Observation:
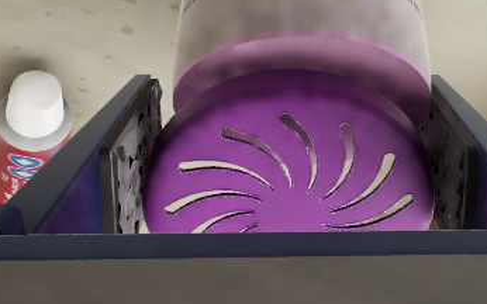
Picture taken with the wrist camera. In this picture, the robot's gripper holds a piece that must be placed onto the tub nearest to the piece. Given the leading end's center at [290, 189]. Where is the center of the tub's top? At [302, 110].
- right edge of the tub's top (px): [430, 109]
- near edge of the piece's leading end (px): [287, 68]
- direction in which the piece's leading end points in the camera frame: [-0.05, -0.54, 0.84]
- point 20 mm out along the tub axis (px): [303, 194]
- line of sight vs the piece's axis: 40.6 degrees
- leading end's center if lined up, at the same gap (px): [303, 172]
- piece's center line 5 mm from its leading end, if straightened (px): [290, 210]
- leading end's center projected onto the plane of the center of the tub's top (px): [290, 129]
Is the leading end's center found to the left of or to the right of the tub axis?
left
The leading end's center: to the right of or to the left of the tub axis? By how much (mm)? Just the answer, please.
3 mm left
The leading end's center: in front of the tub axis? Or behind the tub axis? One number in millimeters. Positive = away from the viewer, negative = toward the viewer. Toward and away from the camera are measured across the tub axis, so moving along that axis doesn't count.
9
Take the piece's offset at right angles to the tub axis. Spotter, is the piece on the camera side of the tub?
No
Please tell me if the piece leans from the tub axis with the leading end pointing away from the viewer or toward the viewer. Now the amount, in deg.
26.1 degrees away
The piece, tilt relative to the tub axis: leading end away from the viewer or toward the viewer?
away
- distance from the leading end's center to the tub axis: 9 mm
